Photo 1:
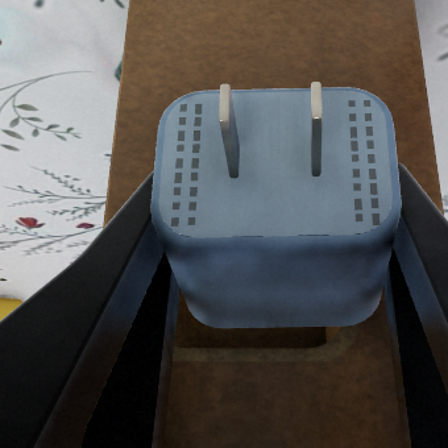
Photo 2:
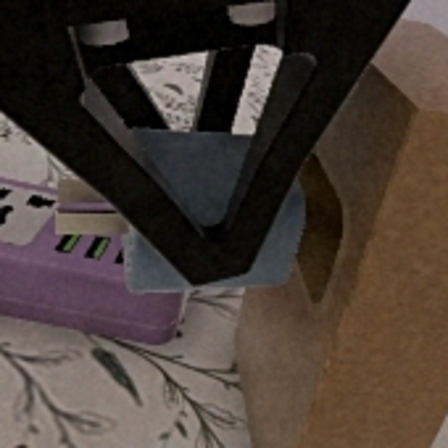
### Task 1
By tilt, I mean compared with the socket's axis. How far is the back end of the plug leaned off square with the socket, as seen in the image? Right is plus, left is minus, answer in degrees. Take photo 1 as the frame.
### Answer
-6°
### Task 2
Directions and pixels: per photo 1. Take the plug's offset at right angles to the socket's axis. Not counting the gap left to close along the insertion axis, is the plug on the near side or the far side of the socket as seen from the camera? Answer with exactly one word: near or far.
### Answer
far
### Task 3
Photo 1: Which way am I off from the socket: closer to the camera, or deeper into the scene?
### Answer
Deeper into the scene.
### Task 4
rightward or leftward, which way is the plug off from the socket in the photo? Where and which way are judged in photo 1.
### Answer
rightward
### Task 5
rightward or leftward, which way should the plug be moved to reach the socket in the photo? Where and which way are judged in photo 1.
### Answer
leftward
